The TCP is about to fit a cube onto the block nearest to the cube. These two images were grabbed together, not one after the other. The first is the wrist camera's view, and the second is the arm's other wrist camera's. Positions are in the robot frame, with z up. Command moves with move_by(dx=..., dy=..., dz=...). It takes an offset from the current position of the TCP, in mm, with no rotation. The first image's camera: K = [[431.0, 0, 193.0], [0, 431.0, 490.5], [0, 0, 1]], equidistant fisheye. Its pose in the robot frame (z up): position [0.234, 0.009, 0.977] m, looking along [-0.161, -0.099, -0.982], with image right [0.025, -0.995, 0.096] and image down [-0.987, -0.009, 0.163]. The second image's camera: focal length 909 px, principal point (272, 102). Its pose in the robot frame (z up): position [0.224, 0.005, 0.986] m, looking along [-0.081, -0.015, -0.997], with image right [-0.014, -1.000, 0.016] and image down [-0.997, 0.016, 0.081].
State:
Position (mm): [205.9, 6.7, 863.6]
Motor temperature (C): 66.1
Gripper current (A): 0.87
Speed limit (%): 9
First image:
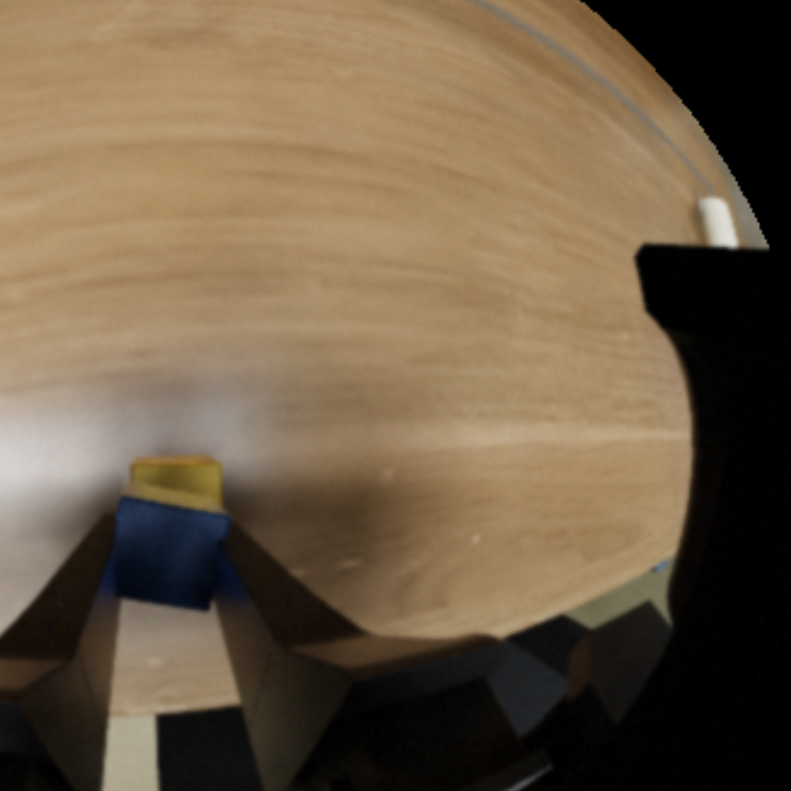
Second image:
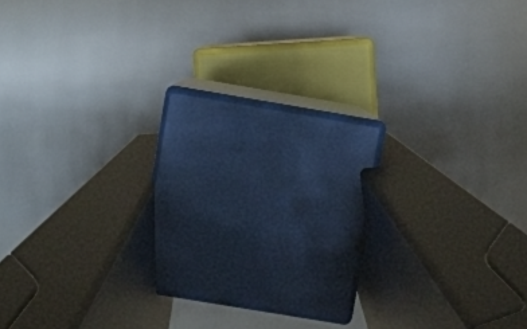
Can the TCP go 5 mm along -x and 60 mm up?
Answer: move_by(dx=-5.0, dy=0.0, dz=60.0)
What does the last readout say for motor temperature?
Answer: 66.1 C
